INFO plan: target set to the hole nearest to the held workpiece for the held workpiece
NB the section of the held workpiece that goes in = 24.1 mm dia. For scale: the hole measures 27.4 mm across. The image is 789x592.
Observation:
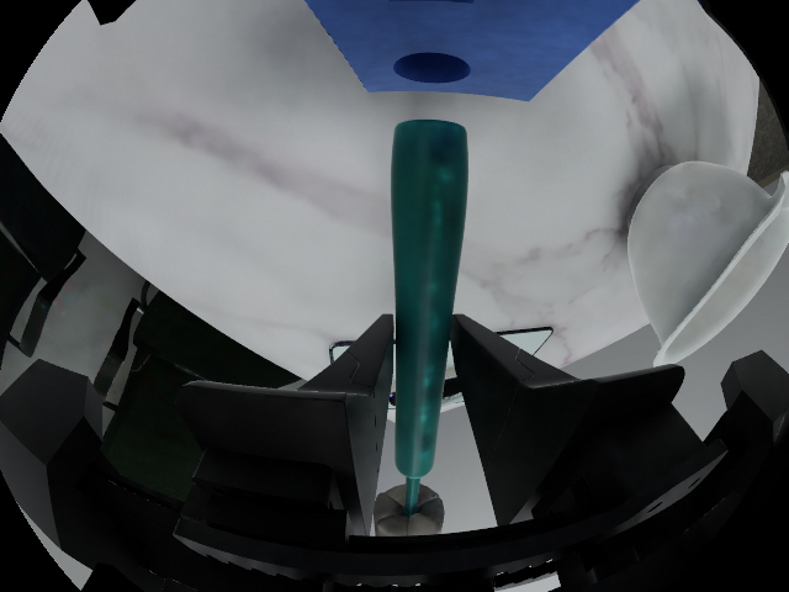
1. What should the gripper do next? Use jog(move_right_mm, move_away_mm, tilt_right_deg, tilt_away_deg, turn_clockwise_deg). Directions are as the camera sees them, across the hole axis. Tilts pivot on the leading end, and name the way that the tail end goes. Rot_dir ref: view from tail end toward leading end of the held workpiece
jog(0.3, 12.2, -1, -4, 0)
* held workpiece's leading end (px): [430, 125]
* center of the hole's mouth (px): [432, 69]
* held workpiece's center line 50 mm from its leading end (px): [426, 279]
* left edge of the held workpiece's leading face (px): [394, 124]
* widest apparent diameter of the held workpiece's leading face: 71 px
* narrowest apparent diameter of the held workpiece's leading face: 13 px
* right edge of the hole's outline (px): [470, 71]
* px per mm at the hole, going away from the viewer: 1.1
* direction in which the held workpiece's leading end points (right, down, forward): [0.00, -0.93, -0.37]
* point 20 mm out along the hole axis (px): [431, 119]
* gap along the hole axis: 25.5 mm
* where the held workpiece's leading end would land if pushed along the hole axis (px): [431, 54]
